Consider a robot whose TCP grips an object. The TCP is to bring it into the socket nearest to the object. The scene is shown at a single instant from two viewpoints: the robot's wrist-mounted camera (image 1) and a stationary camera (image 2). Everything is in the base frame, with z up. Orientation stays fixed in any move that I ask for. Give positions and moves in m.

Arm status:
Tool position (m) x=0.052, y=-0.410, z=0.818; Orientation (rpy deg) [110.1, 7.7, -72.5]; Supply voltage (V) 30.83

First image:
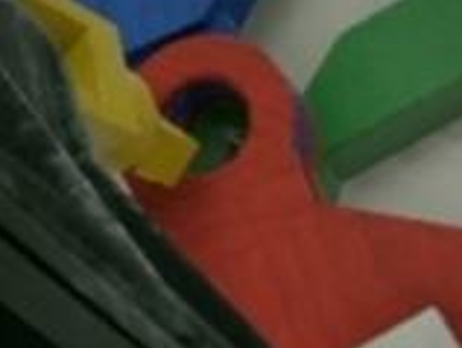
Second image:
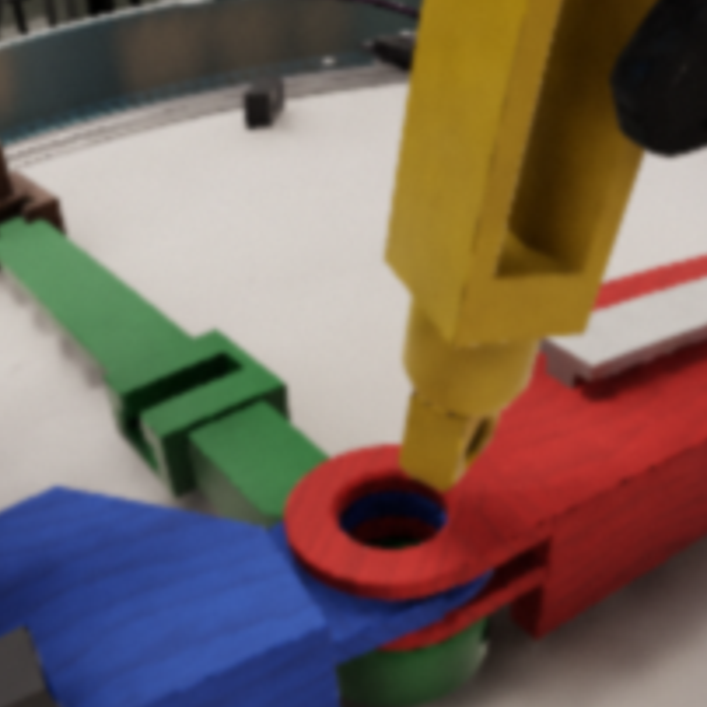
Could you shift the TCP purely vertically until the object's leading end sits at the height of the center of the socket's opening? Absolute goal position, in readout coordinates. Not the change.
x=0.052, y=-0.410, z=0.808
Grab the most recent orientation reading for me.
[110.1, 7.7, -72.5]
